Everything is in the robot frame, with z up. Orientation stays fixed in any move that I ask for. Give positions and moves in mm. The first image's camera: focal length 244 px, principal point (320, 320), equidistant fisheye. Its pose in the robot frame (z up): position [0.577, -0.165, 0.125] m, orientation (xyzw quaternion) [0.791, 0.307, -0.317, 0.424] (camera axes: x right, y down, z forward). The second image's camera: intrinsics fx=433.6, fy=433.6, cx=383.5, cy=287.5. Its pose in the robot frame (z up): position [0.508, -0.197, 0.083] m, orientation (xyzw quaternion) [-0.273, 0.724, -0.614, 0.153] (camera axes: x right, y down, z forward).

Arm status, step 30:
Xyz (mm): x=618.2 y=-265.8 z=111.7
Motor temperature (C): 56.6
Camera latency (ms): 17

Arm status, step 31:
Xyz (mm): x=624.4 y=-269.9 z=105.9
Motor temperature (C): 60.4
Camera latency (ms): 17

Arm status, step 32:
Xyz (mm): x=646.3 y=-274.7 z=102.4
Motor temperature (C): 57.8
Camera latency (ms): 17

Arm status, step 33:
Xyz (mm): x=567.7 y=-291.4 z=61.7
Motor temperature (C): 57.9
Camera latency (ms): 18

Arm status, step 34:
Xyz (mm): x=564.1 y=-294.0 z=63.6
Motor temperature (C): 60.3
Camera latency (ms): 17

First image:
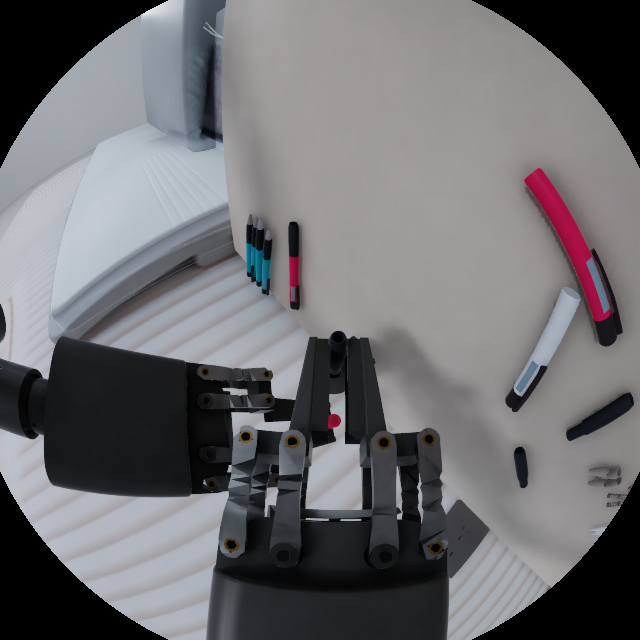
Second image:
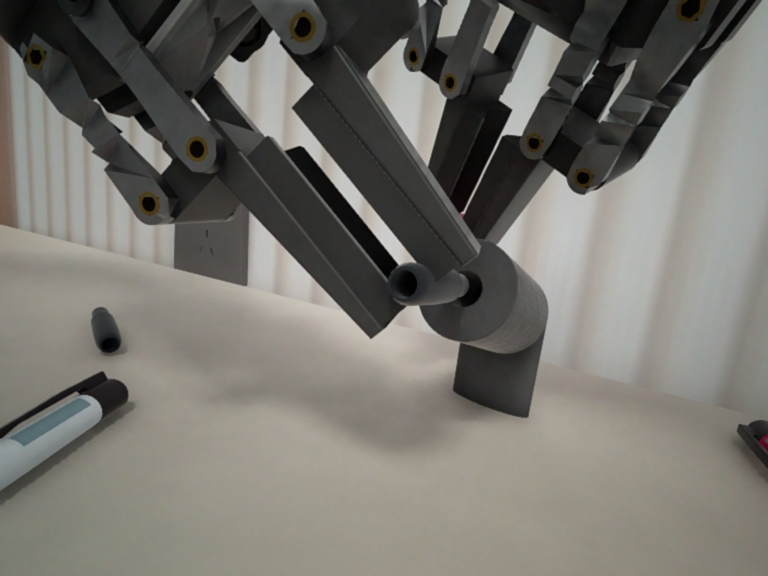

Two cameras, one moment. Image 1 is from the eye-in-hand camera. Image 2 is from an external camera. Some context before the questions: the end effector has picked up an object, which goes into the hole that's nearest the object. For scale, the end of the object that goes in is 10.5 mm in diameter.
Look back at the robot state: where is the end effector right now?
x=564.1 y=-294.0 z=63.6
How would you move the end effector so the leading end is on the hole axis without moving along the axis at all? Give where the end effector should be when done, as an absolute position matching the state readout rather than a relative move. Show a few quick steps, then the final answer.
Now at x=564.1 y=-294.0 z=63.6
Move by x=-0.6 y=0.0 z=0.1
x: 564.1 - 0.6 = 563.5
y: -294.0 + 0.0 = -294.0
z: 63.6 + 0.1 = 63.7
So: x=563.5 y=-294.0 z=63.7
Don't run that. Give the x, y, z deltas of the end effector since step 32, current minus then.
x=-82.2 y=-19.3 z=-38.8
